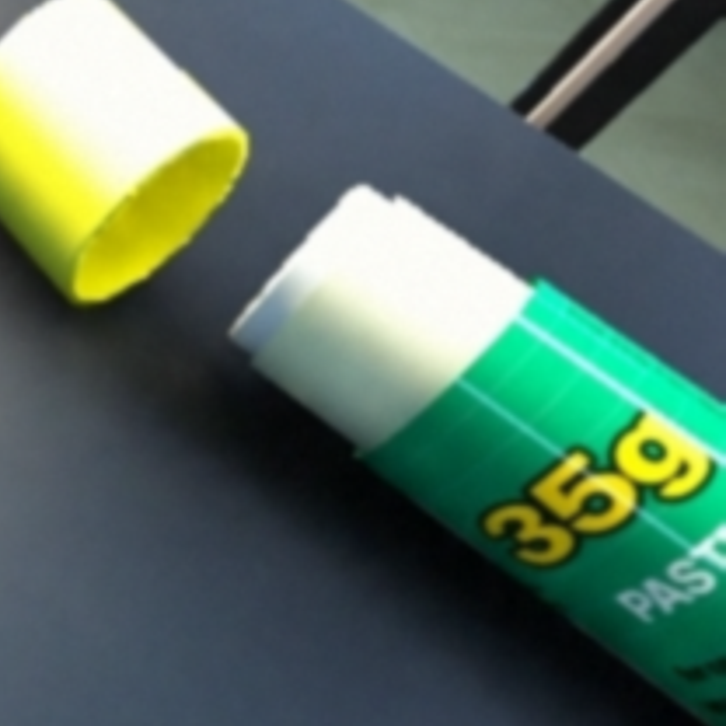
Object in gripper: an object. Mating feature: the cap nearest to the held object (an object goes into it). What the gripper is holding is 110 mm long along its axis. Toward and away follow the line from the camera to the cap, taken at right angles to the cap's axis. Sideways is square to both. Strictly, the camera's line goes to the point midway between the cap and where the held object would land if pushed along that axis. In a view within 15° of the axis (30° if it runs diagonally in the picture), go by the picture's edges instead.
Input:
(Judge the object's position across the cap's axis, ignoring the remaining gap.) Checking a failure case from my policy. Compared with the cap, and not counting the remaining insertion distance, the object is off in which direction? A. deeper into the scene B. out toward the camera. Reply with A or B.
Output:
A

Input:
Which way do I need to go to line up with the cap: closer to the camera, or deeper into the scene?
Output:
Closer to the camera.

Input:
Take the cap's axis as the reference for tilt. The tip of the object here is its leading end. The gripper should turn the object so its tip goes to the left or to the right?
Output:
So the tip goes to the right.

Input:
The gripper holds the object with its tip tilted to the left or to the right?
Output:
The tip is tilted to the left.

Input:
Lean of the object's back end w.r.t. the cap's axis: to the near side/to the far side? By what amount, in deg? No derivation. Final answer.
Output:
Far side, 11°

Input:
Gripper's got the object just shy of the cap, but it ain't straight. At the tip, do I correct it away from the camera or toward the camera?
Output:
Away
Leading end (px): (290, 262)
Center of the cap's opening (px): (156, 224)
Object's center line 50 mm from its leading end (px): (606, 492)
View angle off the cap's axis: 70°
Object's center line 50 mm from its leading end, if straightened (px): (566, 541)
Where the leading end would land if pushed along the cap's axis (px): (222, 193)
